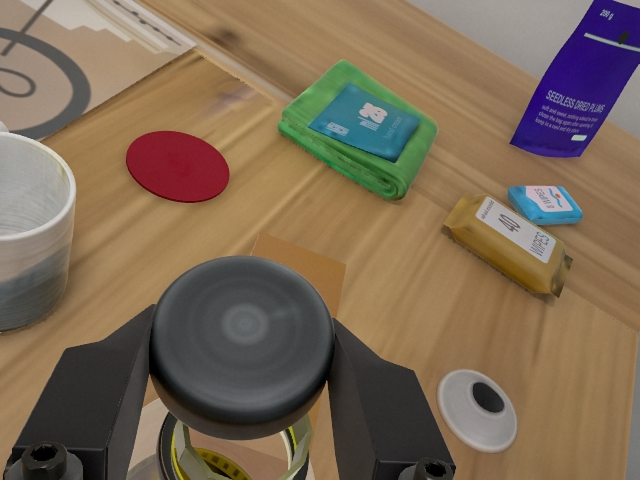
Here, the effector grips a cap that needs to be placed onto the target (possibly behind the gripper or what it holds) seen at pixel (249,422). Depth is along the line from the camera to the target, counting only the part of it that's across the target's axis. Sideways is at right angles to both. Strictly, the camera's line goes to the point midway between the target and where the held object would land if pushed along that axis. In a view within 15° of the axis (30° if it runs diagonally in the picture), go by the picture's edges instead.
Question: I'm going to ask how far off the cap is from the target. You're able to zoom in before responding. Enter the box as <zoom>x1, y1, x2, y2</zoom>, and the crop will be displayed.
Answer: <zoom>90, 120, 450, 480</zoom>
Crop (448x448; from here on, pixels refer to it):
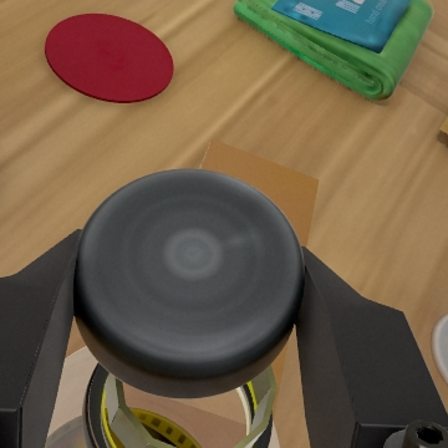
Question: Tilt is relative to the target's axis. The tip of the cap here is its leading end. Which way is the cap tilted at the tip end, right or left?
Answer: Right
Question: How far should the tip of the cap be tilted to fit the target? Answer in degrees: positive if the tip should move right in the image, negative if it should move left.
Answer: -8°
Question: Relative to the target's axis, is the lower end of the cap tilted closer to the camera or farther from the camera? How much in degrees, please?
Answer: farther, 9°
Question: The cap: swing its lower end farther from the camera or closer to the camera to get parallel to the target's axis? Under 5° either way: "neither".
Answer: closer
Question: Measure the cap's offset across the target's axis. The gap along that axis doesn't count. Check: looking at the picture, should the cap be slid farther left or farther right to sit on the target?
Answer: Farther right
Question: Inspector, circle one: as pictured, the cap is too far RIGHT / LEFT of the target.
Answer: Left
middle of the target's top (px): (198, 376)
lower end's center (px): (188, 290)
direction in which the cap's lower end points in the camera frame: [-0.17, 0.61, 0.78]
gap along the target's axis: 27.3 mm
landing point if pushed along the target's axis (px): (154, 359)
